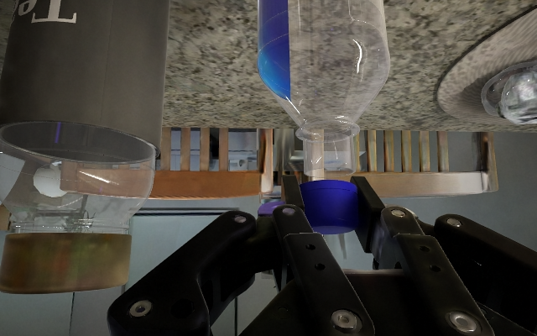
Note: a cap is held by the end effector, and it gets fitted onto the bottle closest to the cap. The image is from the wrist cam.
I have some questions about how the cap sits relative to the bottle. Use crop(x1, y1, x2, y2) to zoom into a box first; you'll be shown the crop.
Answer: crop(250, 150, 380, 280)
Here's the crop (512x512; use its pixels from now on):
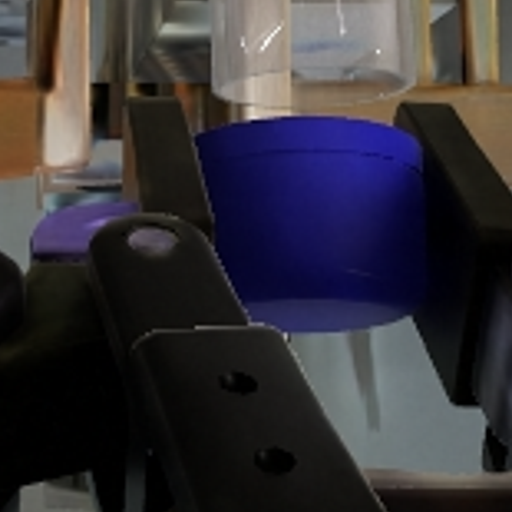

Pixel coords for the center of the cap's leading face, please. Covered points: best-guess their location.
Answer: (295, 154)

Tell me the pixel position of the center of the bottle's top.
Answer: (313, 88)

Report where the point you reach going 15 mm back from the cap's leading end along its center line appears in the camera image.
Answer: (301, 275)

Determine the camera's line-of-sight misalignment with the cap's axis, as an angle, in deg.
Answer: 73°

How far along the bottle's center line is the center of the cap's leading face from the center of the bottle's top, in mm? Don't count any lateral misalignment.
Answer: 8.7 mm

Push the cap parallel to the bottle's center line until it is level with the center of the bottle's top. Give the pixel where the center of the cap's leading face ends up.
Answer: (291, 84)

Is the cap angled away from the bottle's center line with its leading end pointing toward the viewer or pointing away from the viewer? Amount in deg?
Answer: Away, 8°

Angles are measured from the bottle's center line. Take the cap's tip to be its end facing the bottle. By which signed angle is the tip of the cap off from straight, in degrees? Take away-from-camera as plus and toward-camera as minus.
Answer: +8°
